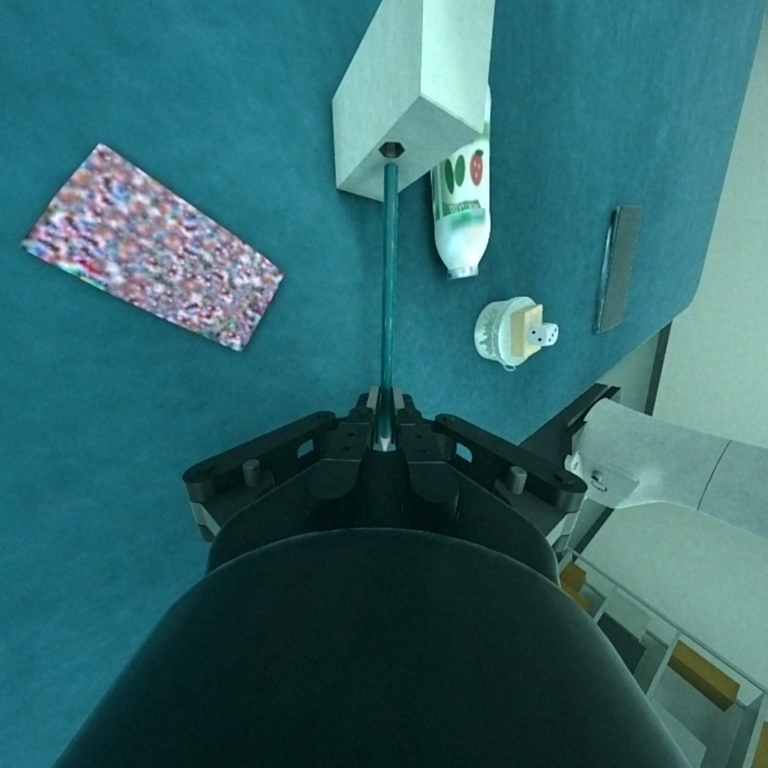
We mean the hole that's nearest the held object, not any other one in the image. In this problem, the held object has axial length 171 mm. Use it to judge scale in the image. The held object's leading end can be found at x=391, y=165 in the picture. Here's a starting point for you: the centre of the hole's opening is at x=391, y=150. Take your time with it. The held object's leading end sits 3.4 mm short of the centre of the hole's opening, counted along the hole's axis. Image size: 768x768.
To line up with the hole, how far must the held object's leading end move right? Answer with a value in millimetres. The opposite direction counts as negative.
0.2
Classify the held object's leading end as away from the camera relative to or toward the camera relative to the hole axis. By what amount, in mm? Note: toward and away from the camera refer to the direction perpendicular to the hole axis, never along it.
Away, 5.5 mm
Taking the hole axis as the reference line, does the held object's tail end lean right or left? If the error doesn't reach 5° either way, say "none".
none
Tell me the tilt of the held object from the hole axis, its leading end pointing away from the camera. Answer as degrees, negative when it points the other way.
-2
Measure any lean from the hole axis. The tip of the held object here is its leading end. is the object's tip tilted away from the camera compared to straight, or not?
no
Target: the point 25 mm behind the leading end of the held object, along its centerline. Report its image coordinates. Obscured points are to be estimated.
x=390, y=222
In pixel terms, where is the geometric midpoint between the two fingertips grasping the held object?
x=385, y=403
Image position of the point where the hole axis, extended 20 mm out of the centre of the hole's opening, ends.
x=391, y=199
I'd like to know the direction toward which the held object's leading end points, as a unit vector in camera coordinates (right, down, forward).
[0.02, -0.95, -0.31]
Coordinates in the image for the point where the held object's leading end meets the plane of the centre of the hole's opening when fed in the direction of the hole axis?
x=391, y=157
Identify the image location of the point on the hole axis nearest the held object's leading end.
x=391, y=158
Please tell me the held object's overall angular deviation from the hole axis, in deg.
2°
